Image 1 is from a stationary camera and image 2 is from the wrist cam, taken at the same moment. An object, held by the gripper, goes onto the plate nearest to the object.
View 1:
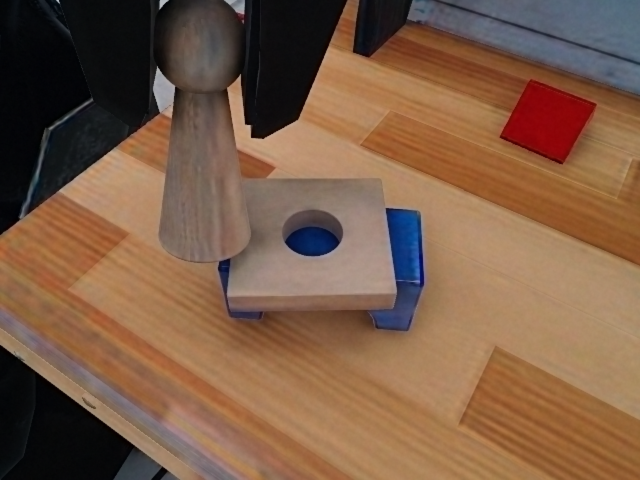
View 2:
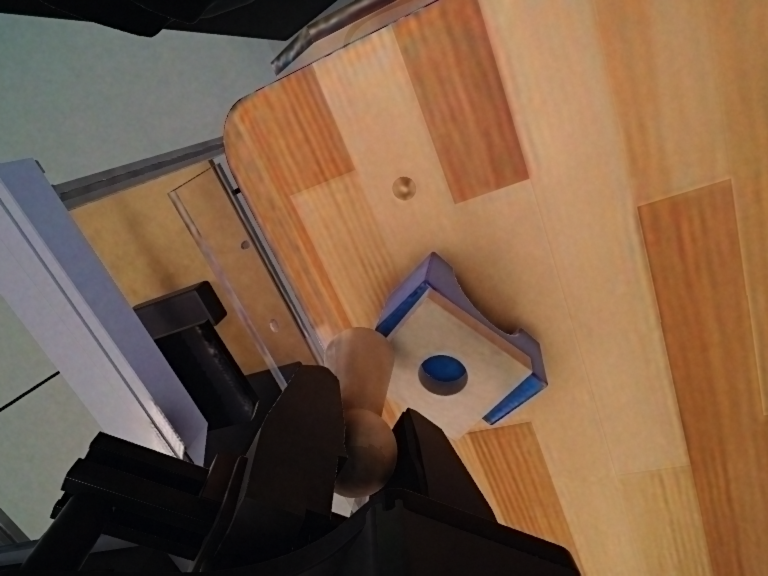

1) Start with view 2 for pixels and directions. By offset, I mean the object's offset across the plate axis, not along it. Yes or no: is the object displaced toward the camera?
Yes
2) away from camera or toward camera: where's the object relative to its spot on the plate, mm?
toward camera, 4 mm
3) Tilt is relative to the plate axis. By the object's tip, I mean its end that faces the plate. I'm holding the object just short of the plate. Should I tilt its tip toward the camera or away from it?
Toward the camera.
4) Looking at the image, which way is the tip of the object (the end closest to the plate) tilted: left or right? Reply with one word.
left
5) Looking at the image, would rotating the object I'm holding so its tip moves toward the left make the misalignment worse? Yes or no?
Yes
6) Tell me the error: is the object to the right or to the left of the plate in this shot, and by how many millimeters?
To the left, 29 millimeters
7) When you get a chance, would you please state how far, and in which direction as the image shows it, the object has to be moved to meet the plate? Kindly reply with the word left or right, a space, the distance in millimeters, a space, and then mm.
right 29 mm
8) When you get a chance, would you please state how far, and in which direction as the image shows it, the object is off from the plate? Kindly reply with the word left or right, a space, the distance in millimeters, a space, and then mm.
left 29 mm
